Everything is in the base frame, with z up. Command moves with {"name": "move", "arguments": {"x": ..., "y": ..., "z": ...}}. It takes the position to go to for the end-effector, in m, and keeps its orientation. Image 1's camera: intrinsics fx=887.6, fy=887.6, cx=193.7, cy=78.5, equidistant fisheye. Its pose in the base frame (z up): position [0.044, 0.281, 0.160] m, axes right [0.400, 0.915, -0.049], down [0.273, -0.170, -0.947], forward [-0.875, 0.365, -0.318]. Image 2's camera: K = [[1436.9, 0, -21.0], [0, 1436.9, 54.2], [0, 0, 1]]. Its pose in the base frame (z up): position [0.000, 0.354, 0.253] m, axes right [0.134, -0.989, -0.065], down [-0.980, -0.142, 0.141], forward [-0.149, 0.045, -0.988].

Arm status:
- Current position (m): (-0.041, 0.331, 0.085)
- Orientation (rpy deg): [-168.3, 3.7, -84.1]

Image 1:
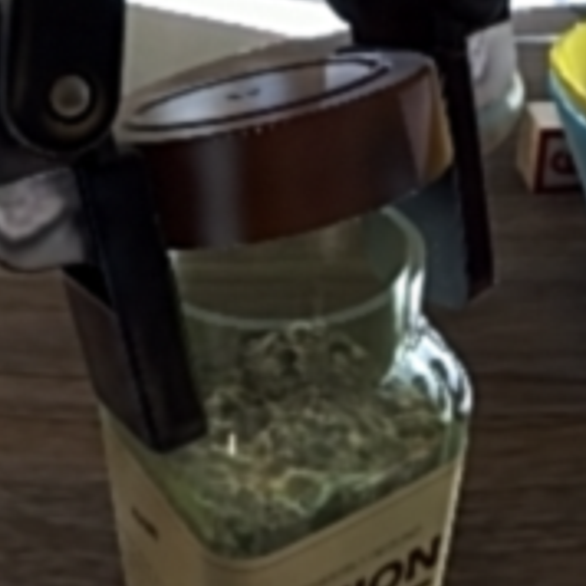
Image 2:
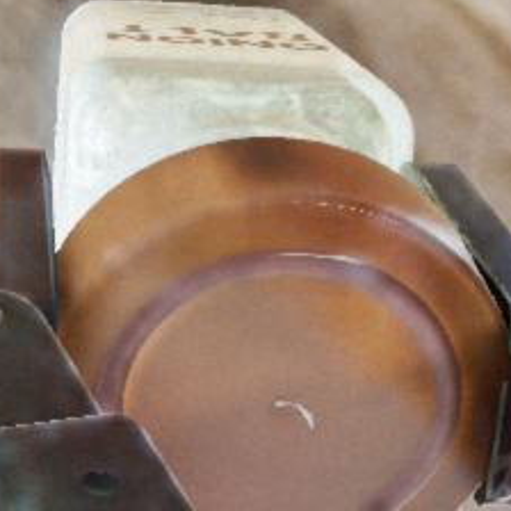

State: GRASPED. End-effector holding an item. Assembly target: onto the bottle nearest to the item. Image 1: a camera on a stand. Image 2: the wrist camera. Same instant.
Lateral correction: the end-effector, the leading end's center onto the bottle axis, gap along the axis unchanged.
{"name": "move", "arguments": {"x": -0.040, "y": 0.331, "z": 0.085}}
